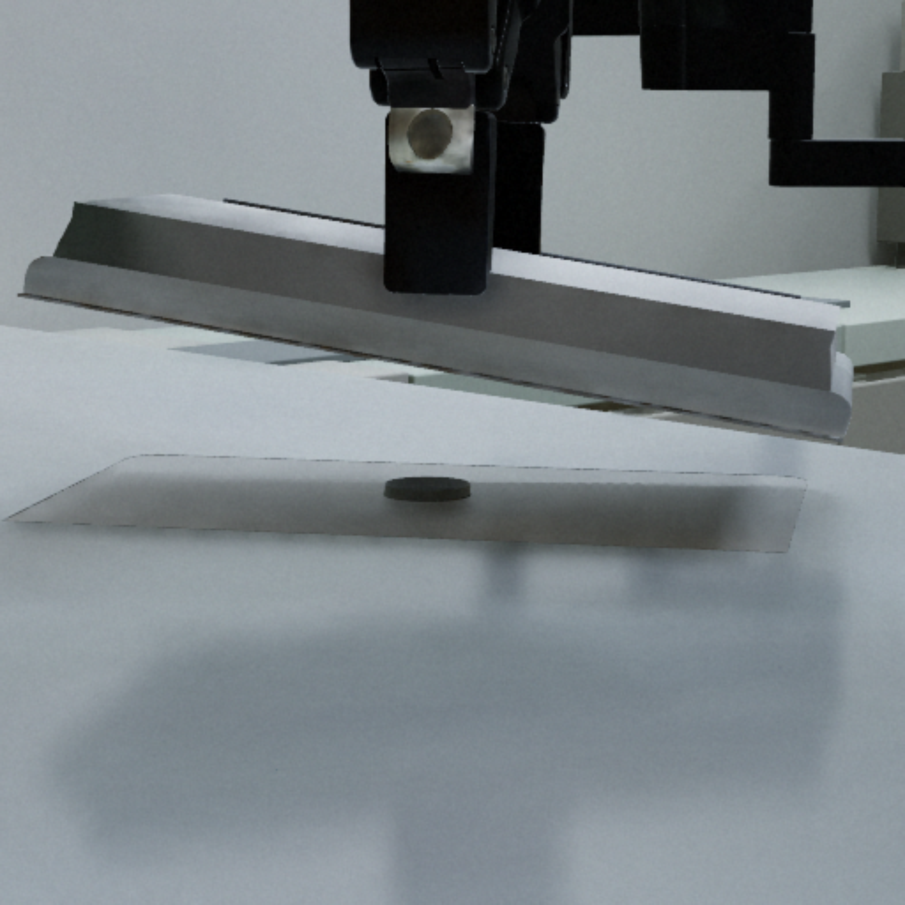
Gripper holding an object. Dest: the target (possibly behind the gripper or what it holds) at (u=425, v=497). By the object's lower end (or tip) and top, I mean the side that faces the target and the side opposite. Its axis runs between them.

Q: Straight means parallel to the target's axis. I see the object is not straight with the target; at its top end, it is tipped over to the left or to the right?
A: It is tipped to the right.
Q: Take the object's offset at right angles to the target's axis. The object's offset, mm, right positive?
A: 8.2 mm
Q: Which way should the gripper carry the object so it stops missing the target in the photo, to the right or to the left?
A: It should carry it to the left.
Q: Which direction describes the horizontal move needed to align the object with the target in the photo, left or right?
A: Left
